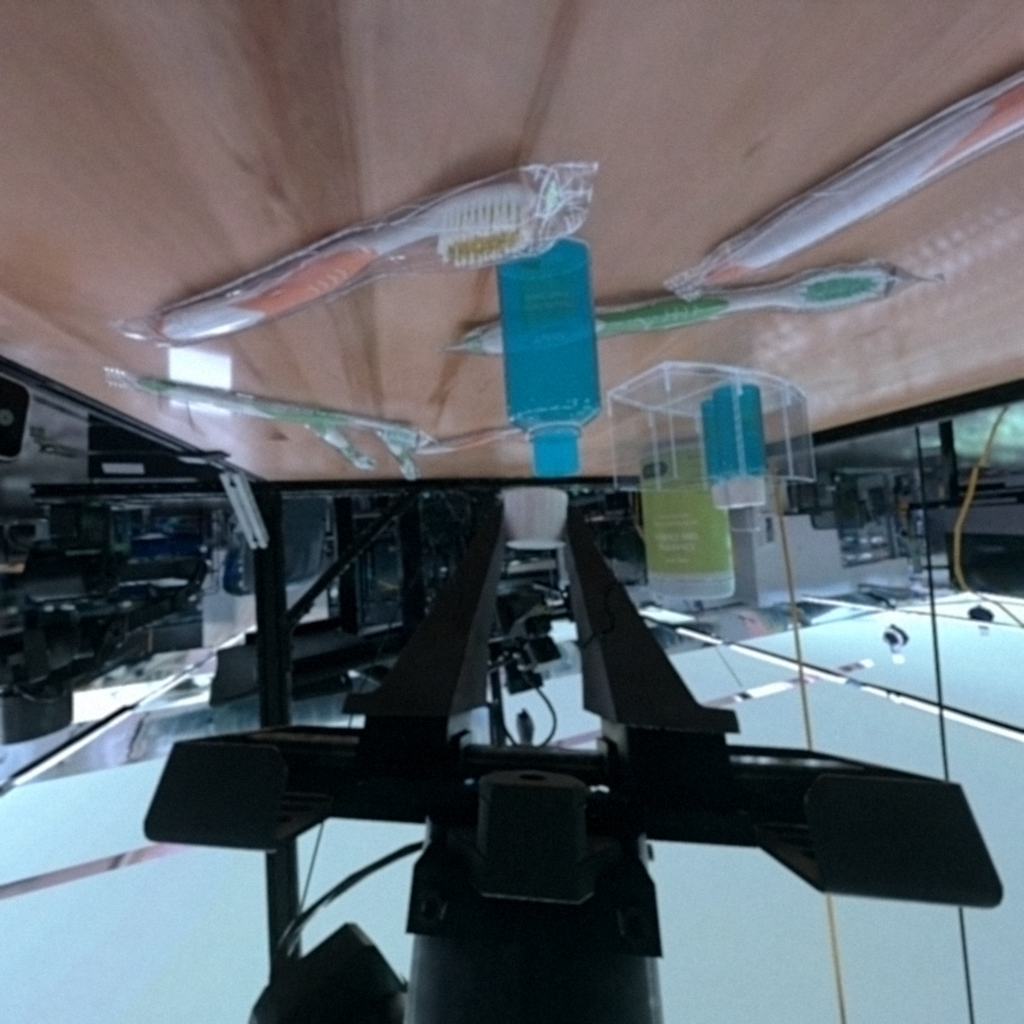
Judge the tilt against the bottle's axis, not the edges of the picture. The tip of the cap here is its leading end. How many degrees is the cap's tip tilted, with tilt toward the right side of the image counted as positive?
3.1°
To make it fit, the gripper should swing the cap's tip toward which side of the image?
Left
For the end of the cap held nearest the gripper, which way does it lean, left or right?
left
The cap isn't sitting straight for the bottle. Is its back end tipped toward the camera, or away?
Toward
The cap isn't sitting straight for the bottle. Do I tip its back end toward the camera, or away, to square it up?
Away
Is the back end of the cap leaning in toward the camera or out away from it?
toward
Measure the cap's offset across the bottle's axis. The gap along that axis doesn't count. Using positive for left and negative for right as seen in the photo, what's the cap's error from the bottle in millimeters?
+8.8 mm
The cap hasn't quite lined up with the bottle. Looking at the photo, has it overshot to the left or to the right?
It has overshot to the left.
